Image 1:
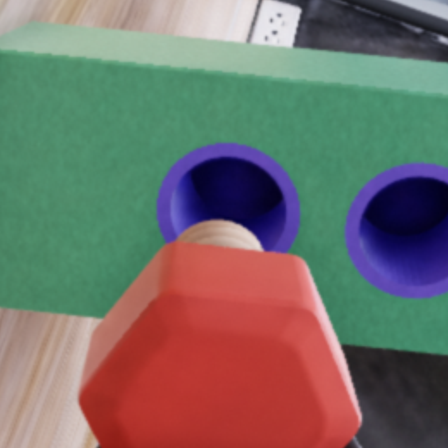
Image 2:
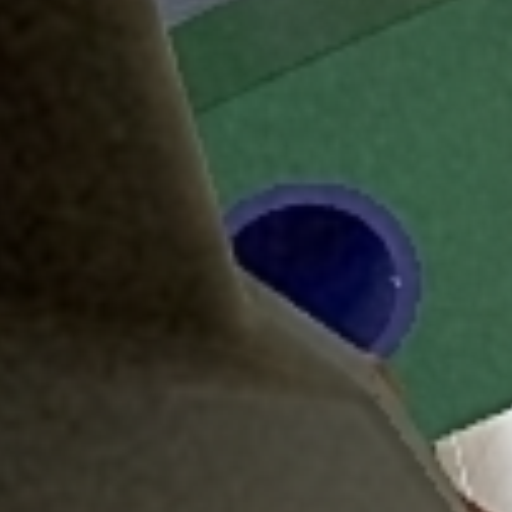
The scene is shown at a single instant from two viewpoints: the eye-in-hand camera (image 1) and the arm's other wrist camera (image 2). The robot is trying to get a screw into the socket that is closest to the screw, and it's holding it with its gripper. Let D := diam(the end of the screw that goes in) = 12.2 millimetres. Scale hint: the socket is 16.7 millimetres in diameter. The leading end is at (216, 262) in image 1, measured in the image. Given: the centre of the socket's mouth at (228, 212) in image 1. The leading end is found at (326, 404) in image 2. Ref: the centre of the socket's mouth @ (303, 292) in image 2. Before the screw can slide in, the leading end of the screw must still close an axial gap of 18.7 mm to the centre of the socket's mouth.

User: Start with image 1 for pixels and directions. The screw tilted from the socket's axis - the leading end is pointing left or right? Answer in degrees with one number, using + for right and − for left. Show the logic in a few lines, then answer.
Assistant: Leading end at (216, 262)
30 mm back along its center line: (221, 392)
If it were straight, that would be at (180, 384)
The difference has a component of 41.4 px right
At about 10.61 px/mm, that's 41.4 / 10.61 = 3.9 mm
Its tail end leans asin(3.9 / 30) = 7° that way, so its leading end points left
Answer: -7
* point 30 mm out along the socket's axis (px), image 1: (201, 300)
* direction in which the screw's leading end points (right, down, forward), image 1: [-0.08, -0.33, 0.94]
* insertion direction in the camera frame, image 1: [0.05, -0.30, 0.95]
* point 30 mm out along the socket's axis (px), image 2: (352, 484)
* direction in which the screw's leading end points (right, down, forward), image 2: [0.05, -0.58, 0.81]
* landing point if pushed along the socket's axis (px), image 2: (299, 294)
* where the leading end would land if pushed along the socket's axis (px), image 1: (231, 212)
